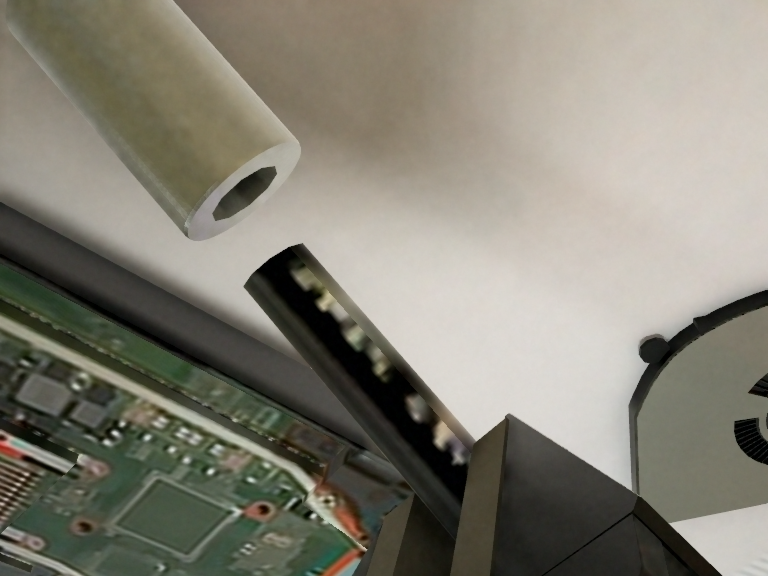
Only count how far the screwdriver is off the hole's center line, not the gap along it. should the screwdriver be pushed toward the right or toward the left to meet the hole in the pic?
toward the right

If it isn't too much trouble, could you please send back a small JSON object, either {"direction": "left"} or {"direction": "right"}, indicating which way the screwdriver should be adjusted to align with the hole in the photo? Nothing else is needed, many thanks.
{"direction": "right"}

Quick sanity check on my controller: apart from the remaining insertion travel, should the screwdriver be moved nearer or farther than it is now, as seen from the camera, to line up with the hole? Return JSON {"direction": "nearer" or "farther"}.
{"direction": "farther"}
